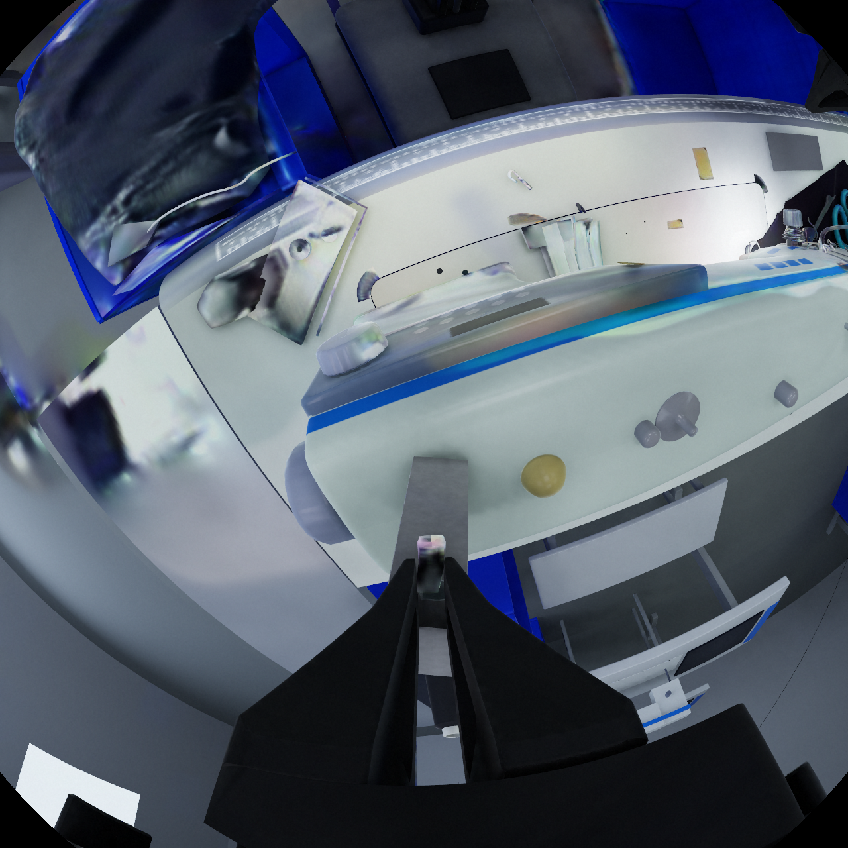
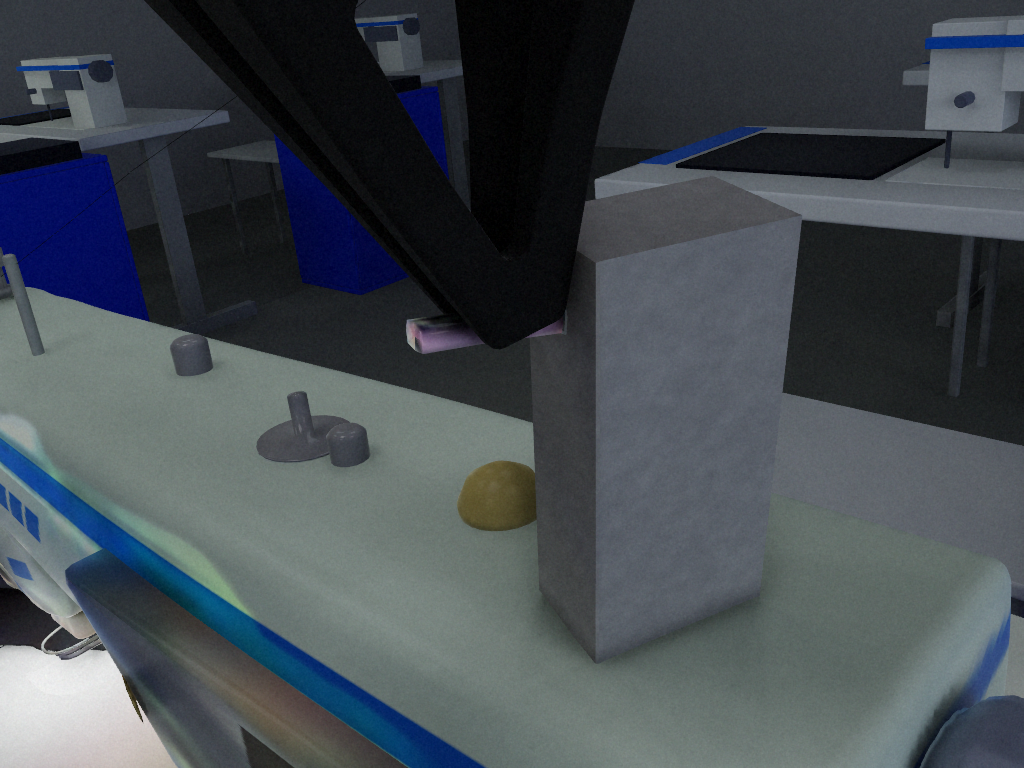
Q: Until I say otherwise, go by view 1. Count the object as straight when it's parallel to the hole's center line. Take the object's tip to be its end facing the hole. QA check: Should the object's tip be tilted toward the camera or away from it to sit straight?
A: The tip should be tilted 6° toward the camera.
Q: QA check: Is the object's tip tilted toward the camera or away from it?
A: The tip is tilted 6° away from the camera.
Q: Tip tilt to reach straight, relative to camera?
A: 6° toward the camera.
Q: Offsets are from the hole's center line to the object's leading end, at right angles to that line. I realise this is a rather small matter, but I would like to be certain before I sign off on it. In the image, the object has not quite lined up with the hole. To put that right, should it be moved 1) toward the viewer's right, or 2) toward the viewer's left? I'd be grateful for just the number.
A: 1
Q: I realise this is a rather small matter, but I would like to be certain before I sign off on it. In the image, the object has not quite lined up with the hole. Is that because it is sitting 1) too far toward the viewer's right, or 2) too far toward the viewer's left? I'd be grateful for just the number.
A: 2
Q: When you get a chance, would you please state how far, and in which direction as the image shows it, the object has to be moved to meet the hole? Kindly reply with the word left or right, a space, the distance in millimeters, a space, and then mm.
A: right 3 mm
